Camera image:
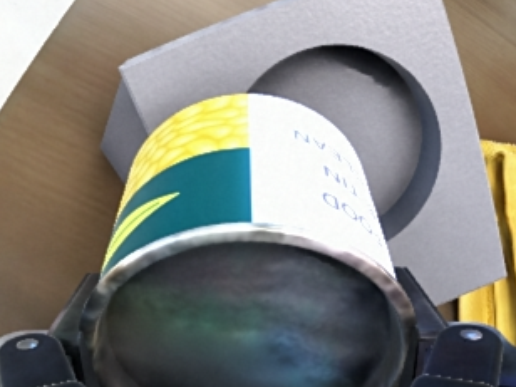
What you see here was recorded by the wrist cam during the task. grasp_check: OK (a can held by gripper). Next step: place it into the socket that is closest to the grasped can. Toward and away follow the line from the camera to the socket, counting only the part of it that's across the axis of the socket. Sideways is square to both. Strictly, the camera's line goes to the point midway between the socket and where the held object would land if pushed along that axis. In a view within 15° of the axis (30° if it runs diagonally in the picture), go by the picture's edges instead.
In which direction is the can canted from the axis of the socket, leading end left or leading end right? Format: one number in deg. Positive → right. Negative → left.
10.6
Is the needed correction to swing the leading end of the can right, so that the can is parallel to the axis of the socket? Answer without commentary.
No
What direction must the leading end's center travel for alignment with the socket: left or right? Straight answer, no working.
Right
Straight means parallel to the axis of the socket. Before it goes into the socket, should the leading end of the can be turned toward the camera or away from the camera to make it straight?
away
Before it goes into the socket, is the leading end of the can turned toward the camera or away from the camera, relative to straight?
toward
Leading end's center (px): (246, 203)
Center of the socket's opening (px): (337, 156)
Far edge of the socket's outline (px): (380, 245)
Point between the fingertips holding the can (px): (247, 301)
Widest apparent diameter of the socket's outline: 220 px
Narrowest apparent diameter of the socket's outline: 209 px
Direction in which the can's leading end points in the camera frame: [0.00, -0.63, 0.78]
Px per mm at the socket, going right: 3.5
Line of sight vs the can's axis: 33.9°
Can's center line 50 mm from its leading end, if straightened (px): (268, 291)
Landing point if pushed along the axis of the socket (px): (242, 188)
